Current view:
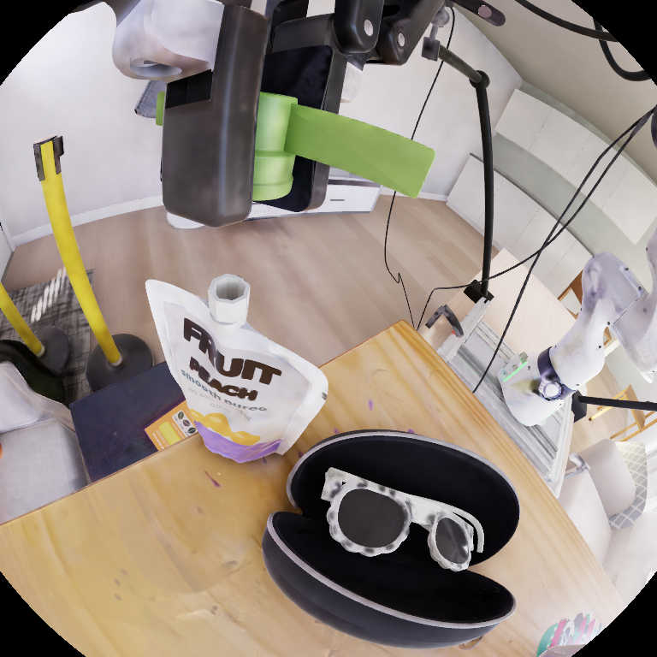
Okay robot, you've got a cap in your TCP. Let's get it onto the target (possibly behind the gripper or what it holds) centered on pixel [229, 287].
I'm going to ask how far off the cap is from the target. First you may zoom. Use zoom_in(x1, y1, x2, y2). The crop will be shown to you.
zoom_in(60, 40, 420, 400)
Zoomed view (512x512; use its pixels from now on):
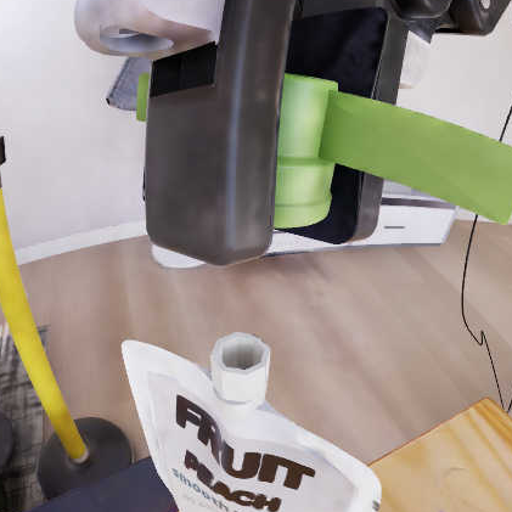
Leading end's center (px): (267, 206)
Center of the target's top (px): (241, 352)
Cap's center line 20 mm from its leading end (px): (289, 74)
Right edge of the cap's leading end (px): (327, 211)
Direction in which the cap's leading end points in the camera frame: [-0.25, 0.66, 0.71]
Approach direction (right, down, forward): [-0.28, 0.61, 0.75]

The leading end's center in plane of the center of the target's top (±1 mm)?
No
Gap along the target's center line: 33.4 mm
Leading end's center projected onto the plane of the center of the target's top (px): (251, 361)

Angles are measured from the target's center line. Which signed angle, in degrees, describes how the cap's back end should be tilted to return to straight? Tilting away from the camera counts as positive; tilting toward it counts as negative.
-4°

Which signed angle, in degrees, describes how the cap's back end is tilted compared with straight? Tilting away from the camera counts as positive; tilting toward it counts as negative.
+4°

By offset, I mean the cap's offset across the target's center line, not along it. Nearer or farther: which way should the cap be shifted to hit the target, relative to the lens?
Farther

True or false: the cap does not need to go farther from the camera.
False

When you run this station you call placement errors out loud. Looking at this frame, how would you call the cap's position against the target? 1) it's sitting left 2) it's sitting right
2

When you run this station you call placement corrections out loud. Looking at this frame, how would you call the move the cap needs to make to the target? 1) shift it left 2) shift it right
1
